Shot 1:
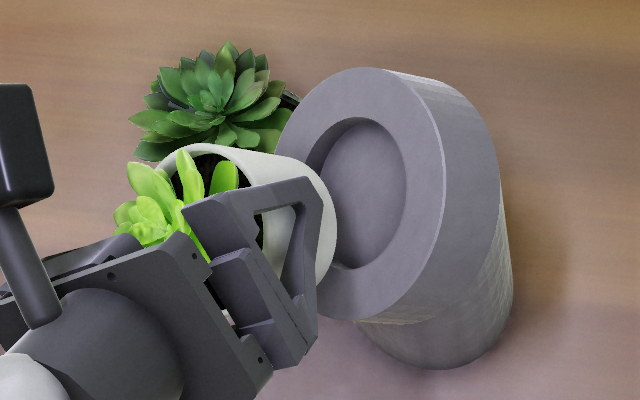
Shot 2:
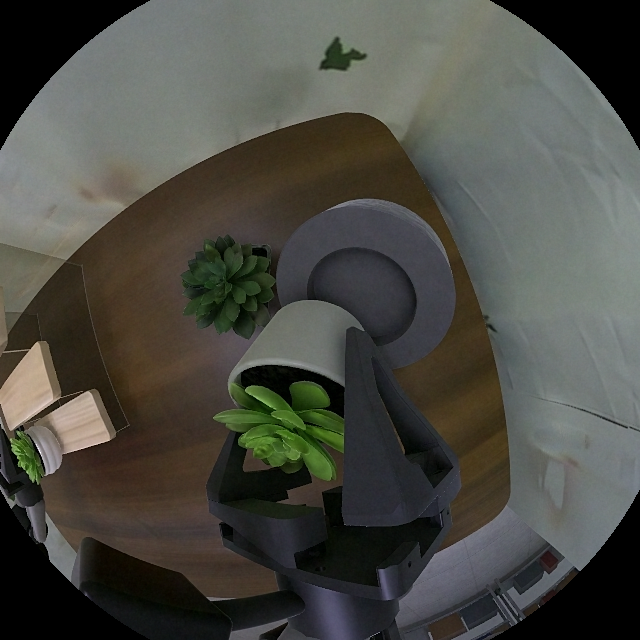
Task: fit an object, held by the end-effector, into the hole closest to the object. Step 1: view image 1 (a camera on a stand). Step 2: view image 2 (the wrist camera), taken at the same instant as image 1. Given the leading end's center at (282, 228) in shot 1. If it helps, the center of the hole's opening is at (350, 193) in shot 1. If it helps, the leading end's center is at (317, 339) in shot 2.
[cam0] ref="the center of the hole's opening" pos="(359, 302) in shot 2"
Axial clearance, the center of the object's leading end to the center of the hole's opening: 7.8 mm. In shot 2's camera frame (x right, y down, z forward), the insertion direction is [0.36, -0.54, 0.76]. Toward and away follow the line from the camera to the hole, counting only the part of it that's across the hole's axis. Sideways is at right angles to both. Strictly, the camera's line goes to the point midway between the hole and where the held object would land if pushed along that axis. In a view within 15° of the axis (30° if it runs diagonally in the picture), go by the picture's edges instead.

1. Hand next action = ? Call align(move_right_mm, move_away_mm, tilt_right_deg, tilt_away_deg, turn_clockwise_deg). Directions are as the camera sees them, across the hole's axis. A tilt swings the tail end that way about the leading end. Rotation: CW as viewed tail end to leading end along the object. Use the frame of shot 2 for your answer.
align(10.5, -32.6, -10, 1, 0)
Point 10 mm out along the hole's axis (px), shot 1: (333, 190)
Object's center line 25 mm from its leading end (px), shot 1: (243, 230)
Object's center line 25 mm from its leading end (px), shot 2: (308, 370)
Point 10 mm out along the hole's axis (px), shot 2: (354, 311)
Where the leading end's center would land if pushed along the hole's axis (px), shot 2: (322, 332)
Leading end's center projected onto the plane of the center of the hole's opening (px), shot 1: (296, 230)
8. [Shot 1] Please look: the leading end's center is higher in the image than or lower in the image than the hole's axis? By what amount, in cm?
1.78 cm lower
